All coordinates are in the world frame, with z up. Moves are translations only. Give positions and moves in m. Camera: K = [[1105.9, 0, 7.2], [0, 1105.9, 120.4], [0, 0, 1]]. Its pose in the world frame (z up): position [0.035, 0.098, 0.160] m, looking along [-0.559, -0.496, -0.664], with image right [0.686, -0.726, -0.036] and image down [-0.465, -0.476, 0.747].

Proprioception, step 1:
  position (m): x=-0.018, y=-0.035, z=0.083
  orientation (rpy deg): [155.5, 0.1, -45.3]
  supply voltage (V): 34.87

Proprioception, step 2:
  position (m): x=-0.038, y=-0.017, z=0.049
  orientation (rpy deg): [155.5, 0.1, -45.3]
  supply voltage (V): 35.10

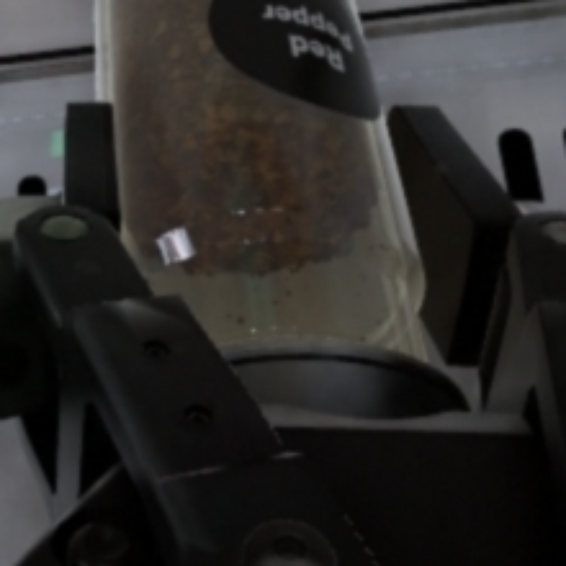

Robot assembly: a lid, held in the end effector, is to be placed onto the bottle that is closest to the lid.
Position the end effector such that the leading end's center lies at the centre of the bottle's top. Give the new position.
x=-0.037, y=-0.015, z=0.047

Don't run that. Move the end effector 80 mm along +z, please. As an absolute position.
x=-0.038, y=-0.017, z=0.129
